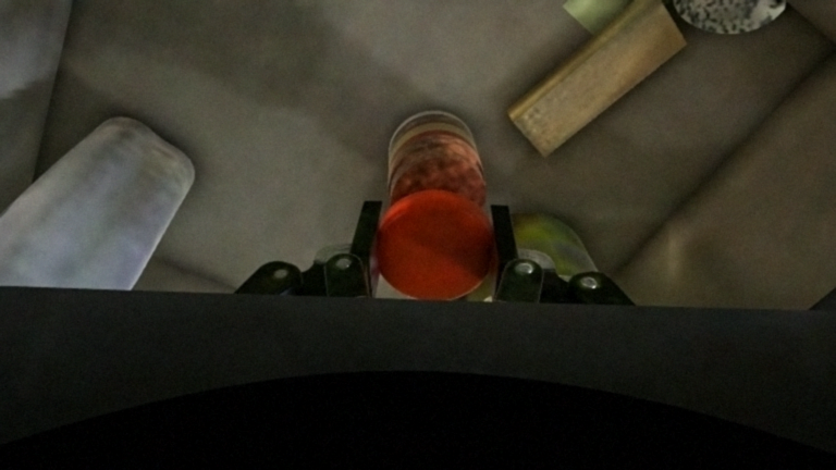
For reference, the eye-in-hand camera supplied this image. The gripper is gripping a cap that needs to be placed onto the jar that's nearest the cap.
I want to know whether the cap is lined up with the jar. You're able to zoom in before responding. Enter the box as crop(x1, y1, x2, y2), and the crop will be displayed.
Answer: crop(320, 100, 550, 330)
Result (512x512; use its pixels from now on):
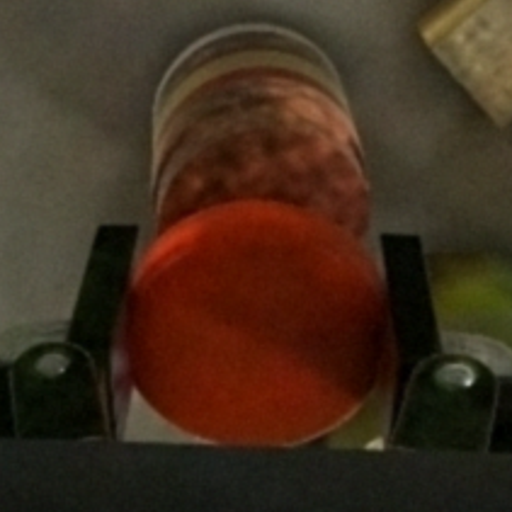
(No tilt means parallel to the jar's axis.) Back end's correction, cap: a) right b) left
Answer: a
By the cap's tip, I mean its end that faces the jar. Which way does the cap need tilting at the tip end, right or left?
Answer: Left
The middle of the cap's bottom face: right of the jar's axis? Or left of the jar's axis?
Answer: left
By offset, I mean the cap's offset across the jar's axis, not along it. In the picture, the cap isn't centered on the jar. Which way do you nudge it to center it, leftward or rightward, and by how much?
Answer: Rightward, 4.3 mm
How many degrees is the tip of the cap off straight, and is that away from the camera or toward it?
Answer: 3°, away from the camera
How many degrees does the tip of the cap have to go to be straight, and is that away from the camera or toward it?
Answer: 3°, toward the camera
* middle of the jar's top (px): x=264, y=224
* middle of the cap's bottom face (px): x=256, y=314
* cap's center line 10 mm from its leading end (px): x=254, y=348
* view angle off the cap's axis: 34°
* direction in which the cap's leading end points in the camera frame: [0.06, -0.54, 0.84]
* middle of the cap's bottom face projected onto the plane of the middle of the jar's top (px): x=241, y=230
